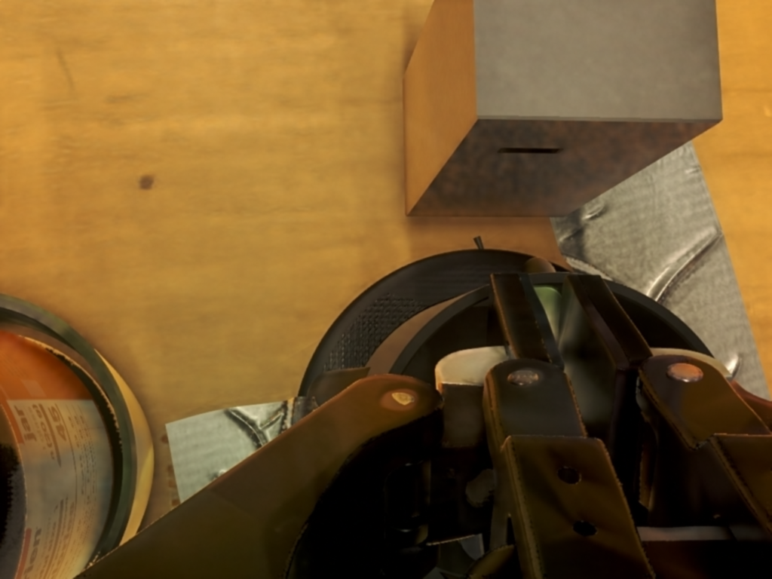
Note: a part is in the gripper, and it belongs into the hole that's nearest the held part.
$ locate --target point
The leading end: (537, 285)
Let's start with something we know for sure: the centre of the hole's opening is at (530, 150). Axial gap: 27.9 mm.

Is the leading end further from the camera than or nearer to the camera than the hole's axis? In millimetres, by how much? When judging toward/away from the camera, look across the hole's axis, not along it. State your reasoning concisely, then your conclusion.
Leading end at (537, 285), hole at (530, 150)
Gap along the axis ≈ 27.9 mm
Pushed straight in, it lands at (532, 146)
Its miss has a component of 4.4 px nearer to the camera
Scale that way ≈ 1.29 px/mm
Offset = 4.4 / 1.29 = 3.4 mm
Answer: 3.4 mm nearer
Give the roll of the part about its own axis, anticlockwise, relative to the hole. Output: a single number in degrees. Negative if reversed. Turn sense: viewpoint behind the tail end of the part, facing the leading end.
14
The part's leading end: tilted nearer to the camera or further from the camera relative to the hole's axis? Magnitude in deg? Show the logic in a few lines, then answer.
If it were straight, the part would be seen about 84° from end-on
It's seen about 84° from end-on
Its tail end leans 84 - 84 = 0°
Answer: 0°
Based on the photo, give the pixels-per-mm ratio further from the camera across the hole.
1.3
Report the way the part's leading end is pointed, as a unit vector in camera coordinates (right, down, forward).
[-0.01, -0.99, 0.10]
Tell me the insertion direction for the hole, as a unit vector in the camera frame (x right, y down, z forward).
[-0.02, -0.99, 0.11]
